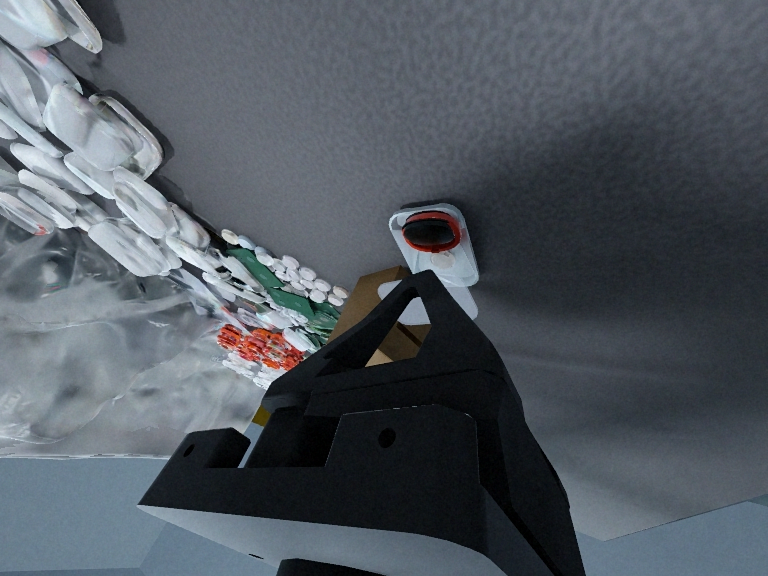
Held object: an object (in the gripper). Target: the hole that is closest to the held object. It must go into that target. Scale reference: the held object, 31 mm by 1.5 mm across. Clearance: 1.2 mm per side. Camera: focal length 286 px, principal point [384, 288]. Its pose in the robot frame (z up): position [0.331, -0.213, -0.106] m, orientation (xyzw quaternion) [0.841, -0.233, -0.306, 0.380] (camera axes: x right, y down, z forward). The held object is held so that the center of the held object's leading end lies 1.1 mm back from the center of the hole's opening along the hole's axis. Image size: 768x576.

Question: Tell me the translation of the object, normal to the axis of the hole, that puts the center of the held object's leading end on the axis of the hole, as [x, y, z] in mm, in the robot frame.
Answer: [0.0, -28.4, 3.8]
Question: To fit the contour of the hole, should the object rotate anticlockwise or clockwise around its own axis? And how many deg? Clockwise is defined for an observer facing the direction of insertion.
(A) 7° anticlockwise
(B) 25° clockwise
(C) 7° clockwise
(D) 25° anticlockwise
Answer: A
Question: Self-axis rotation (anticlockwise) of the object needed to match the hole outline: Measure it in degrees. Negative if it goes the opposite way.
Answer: 7
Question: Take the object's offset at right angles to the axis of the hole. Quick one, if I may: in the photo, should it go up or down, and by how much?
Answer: Down, 19.9 mm
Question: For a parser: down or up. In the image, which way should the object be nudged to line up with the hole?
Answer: down
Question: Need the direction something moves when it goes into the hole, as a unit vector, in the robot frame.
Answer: [-1.00, 0.00, 0.00]
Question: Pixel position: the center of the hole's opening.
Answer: [414, 339]
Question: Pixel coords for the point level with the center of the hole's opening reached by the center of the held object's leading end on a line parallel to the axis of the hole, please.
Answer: [386, 306]
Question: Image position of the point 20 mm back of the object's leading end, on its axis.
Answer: [419, 302]
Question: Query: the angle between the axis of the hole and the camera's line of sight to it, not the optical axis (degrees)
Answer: 51°
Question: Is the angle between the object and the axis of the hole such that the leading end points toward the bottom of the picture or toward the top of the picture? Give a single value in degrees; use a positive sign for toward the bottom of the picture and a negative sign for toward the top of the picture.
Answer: -1
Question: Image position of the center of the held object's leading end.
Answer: [387, 306]
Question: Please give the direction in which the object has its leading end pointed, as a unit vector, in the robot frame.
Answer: [-0.99, 0.11, 0.06]
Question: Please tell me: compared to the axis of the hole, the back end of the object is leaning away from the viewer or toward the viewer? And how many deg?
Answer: Away, 7°
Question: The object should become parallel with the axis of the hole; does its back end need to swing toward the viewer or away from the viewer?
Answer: Toward
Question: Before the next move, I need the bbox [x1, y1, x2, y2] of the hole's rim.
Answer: [396, 320, 430, 356]
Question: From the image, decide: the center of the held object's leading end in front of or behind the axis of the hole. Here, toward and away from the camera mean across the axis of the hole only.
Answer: In front
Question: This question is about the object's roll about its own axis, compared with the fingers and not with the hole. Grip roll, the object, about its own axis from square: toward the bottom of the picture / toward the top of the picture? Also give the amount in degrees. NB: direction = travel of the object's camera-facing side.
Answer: Down, 2°
